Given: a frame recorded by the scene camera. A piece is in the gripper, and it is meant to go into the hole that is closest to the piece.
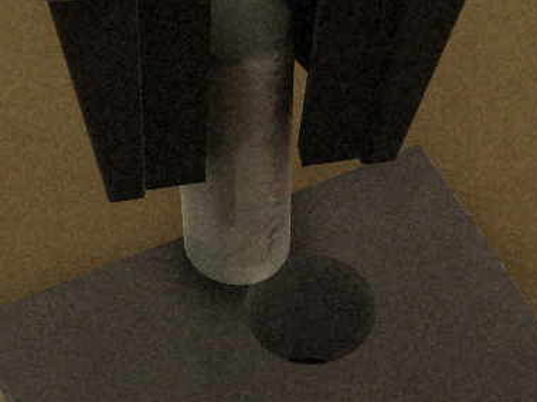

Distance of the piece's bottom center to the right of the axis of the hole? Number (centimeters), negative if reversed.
-1.06
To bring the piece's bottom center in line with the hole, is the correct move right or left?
right
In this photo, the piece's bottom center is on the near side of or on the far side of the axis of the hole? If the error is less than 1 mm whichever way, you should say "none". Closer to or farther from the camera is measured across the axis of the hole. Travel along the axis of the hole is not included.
far side
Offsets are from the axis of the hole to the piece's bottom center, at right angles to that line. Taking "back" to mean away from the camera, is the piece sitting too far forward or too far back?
too far back
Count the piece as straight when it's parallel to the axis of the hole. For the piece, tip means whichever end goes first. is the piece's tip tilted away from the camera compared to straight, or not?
no
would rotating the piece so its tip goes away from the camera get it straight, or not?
yes
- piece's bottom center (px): (237, 248)
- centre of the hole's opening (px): (310, 307)
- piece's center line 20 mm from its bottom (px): (237, 158)
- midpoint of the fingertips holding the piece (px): (239, 90)
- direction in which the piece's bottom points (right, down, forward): [-0.03, 0.55, 0.83]
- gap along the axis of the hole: 0.30 cm
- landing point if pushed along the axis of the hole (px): (236, 260)
